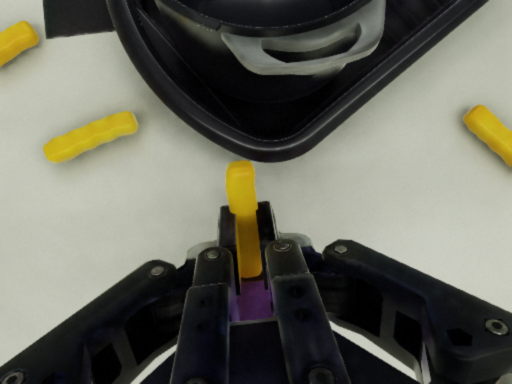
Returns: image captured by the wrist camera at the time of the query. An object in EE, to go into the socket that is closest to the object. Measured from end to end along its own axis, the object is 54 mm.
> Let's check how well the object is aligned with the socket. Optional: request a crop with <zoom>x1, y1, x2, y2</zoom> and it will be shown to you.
<zoom>180, 190, 320, 330</zoom>
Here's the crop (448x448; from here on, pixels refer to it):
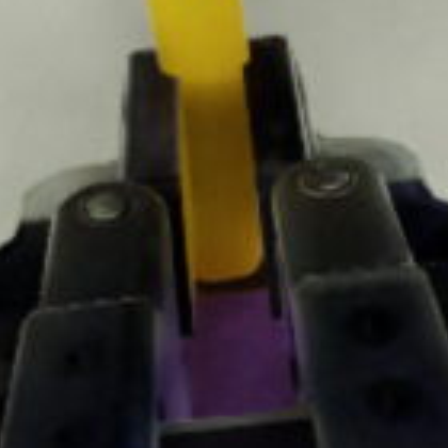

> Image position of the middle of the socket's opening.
[234, 261]

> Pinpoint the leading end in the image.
[223, 265]

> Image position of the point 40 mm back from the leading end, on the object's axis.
[198, 14]

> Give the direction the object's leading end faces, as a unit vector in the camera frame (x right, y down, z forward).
[0.07, 0.91, 0.42]

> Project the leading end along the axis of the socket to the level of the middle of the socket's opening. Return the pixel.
[224, 280]

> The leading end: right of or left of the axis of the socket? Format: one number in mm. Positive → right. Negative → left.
-1.6

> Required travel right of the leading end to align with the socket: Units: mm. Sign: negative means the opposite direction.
+1.6

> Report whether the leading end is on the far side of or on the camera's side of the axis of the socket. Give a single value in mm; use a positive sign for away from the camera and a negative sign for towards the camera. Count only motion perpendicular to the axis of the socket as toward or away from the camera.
-4.4

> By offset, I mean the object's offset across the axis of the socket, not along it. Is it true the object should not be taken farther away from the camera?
No
